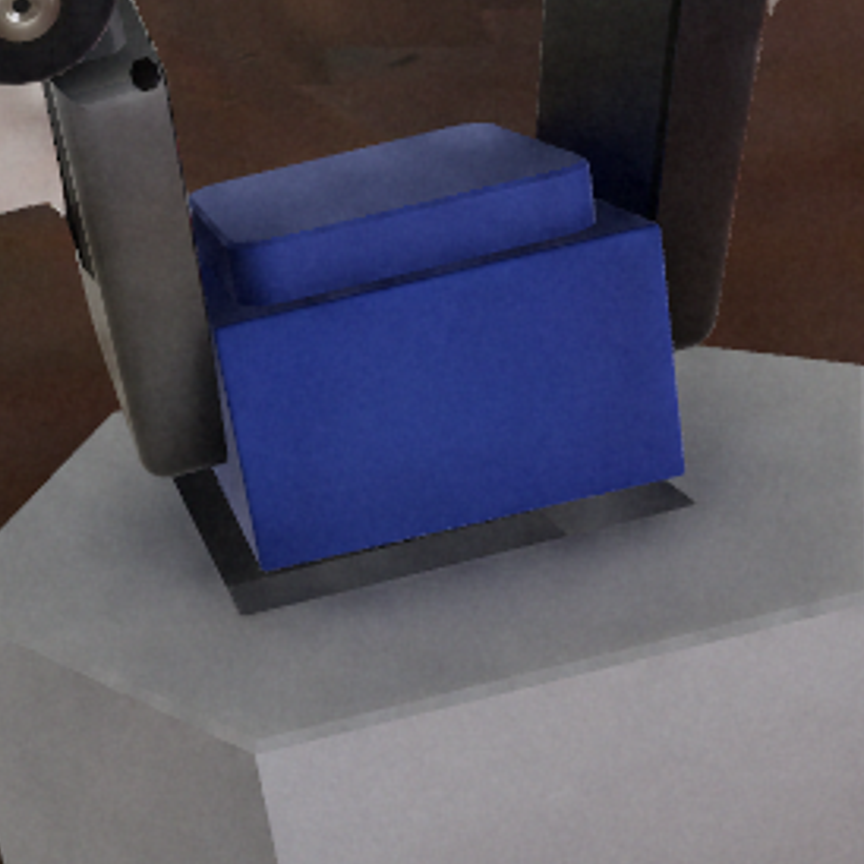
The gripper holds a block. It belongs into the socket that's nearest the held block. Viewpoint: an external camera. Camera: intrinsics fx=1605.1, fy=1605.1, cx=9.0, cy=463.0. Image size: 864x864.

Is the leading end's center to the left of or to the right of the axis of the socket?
right

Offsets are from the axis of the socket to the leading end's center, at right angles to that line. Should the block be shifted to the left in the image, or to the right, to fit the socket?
It should be shifted to the left.

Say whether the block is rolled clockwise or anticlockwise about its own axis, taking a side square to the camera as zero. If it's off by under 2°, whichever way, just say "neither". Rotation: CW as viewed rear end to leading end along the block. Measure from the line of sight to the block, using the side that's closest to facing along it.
anticlockwise

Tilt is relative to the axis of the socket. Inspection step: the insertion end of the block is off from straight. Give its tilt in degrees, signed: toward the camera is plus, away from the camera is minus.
2°
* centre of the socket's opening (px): [398, 479]
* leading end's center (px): [414, 458]
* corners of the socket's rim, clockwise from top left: [163, 461], [521, 372], [698, 504], [240, 617]
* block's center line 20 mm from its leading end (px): [376, 222]
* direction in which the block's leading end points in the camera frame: [0.23, 0.92, 0.31]
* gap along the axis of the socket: 1.9 mm
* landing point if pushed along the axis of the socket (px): [418, 479]
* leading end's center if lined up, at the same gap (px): [394, 458]
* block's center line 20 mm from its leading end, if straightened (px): [377, 224]
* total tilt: 2°
